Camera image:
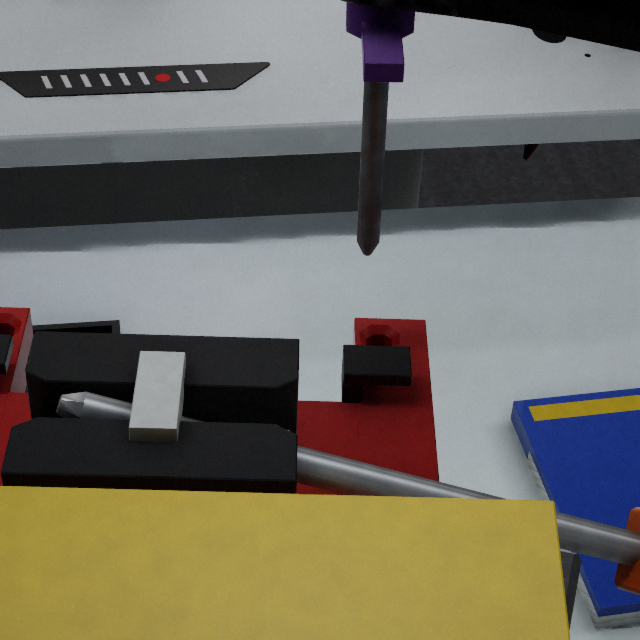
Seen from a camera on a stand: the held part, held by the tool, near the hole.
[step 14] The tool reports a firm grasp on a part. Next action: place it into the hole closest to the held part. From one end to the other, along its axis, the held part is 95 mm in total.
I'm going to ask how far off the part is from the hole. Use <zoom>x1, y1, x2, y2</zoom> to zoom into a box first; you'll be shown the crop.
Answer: <zoom>250, 190, 500, 440</zoom>
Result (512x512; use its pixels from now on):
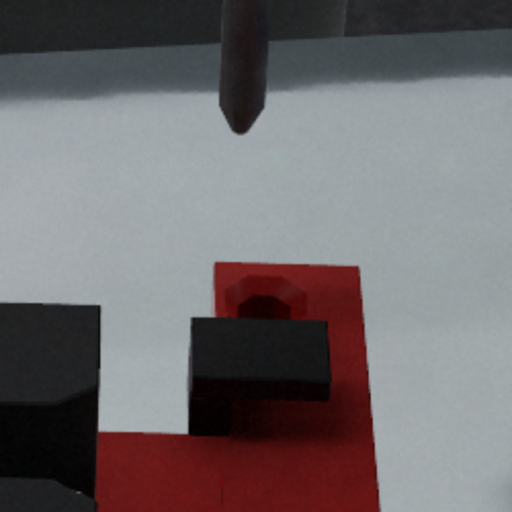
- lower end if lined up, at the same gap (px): (279, 141)
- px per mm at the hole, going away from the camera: 4.7
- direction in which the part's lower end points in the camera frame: [-0.02, 0.76, 0.65]

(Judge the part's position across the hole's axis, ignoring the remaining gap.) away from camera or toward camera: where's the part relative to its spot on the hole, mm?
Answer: away from camera, 1.6 mm

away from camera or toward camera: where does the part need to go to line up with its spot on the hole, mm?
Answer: toward camera, 1.6 mm
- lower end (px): (240, 130)

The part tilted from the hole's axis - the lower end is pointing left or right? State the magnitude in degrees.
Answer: right, 1.0°
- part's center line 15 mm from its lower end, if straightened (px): (247, 39)
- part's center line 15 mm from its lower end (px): (245, 39)
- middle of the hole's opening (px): (265, 302)
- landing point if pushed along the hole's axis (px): (227, 291)
